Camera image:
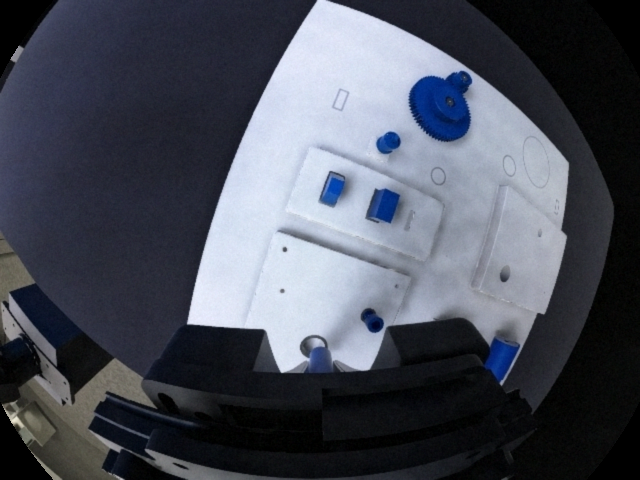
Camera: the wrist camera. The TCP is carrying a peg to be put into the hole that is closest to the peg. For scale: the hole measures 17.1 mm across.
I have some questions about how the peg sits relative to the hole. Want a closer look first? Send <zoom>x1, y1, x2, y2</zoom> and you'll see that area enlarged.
<zoom>260, 310, 360, 410</zoom>
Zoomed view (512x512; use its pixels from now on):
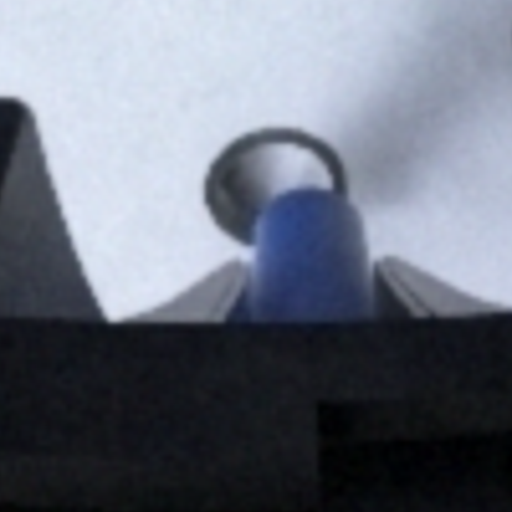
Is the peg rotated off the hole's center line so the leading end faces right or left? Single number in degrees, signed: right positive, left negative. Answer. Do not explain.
3.8
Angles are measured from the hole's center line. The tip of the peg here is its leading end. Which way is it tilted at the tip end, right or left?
right
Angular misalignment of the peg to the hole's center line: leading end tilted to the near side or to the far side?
far side
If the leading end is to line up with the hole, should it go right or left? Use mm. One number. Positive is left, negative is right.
3.5
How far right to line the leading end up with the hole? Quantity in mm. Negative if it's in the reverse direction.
-3.5
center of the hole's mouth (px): (276, 190)
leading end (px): (309, 235)
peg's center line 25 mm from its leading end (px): (313, 307)
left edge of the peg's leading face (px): (255, 244)
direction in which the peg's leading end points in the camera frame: [-0.02, 0.09, 1.00]
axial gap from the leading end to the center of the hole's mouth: 13.4 mm
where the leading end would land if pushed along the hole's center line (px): (299, 190)
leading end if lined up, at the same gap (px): (284, 236)
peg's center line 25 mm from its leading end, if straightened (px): (333, 336)
